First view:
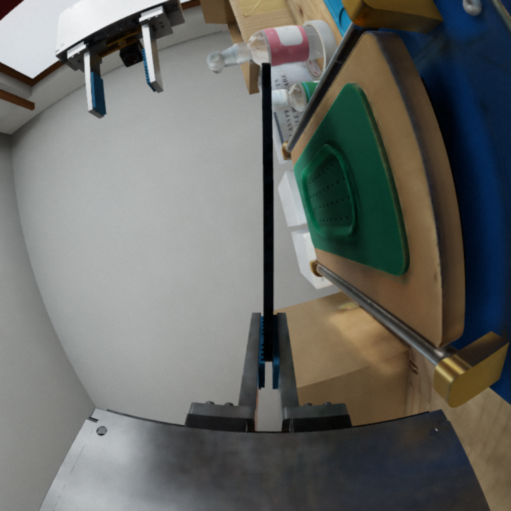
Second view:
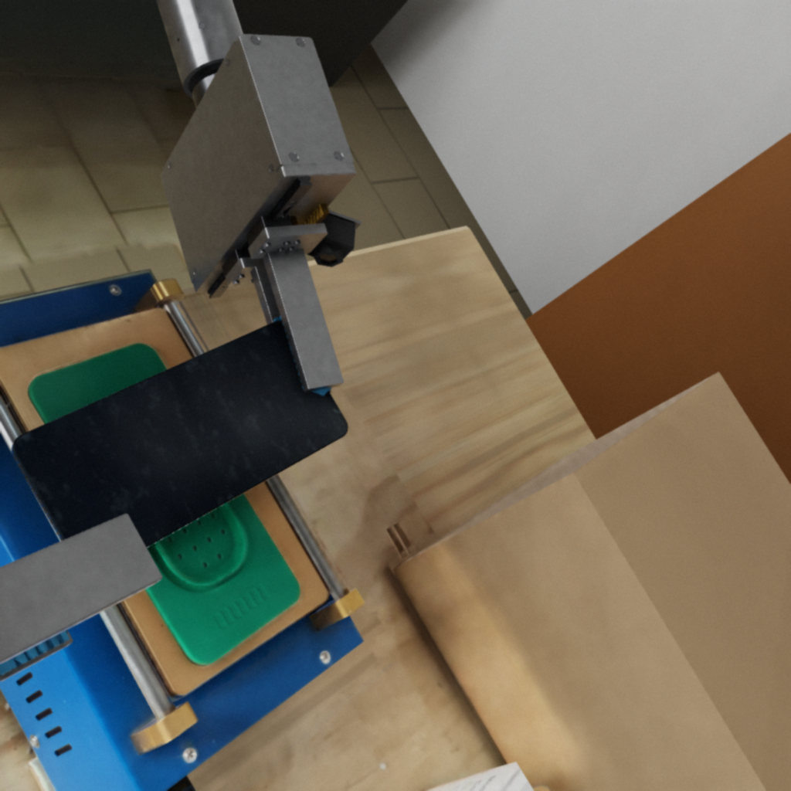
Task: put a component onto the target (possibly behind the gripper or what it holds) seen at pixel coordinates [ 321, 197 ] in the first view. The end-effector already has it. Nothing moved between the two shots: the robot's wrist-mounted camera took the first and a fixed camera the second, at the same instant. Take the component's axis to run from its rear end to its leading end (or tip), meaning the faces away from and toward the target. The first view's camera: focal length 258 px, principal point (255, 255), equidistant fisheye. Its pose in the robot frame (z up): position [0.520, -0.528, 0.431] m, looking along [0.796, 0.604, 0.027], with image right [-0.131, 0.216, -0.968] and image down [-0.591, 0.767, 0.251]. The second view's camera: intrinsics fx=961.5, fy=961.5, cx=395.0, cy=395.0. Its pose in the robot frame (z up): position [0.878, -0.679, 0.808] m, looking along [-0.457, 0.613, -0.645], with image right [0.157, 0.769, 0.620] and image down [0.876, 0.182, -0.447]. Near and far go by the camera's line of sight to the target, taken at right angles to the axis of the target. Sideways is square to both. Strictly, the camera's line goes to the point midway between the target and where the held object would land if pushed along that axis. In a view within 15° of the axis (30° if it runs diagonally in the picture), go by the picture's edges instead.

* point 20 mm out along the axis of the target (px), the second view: (191, 477)
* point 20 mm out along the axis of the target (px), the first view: (293, 203)
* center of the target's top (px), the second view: (173, 492)
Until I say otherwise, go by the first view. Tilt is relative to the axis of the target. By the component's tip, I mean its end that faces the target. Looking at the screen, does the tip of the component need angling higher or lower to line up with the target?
Higher
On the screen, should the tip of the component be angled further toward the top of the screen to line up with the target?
Yes
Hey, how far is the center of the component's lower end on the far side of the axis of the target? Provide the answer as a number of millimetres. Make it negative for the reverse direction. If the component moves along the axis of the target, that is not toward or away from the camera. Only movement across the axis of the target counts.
-15.4
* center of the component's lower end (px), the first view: (272, 210)
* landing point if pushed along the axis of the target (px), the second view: (160, 466)
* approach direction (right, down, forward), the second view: [-0.62, 0.45, 0.64]
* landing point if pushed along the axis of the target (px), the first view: (328, 197)
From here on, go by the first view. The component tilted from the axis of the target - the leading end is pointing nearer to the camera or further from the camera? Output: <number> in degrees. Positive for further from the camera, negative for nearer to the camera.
-3
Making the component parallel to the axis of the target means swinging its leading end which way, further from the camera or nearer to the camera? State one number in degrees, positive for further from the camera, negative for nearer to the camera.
3
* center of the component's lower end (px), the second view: (193, 438)
